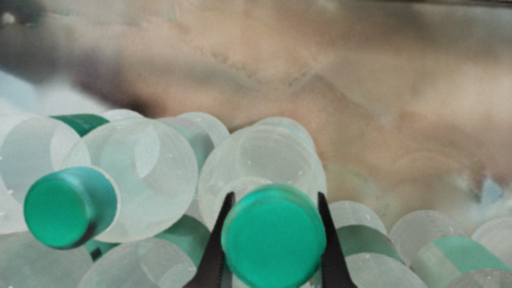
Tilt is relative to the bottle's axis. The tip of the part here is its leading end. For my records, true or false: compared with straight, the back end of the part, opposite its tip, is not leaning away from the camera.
True

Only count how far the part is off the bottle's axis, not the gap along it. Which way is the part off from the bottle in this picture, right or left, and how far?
Right, 10.0 mm

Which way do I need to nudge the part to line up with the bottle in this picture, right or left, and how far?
Left, 10.0 mm

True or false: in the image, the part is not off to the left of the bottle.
True

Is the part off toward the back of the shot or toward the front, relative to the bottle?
Toward the front

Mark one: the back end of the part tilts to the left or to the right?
left

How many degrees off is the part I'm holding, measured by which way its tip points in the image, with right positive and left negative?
2°

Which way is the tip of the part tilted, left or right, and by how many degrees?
Right, 2 degrees
